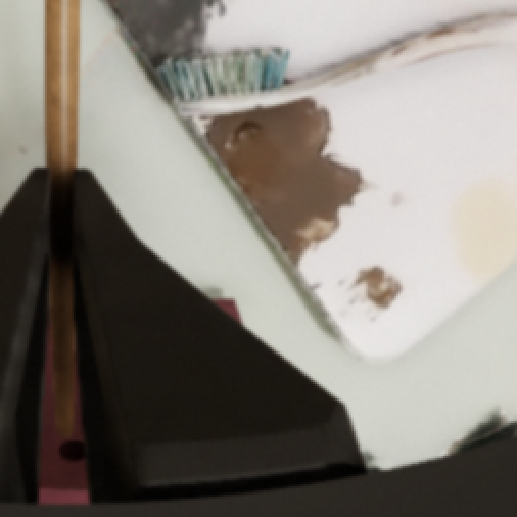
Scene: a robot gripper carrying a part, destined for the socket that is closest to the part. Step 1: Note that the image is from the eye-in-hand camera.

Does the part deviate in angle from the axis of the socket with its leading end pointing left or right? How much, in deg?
1° left

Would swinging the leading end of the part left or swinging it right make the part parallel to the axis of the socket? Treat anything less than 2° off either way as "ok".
ok

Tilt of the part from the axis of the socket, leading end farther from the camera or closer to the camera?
closer

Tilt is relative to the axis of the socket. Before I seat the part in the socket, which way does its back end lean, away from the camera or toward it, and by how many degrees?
Away from the camera, by 2 degrees.

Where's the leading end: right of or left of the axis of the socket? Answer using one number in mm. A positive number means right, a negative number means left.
-1.8

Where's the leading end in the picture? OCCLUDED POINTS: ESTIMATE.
(65,434)

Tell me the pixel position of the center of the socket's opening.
(74,450)

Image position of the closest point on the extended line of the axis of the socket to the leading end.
(73,435)

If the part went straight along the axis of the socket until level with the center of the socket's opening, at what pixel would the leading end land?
(66,450)
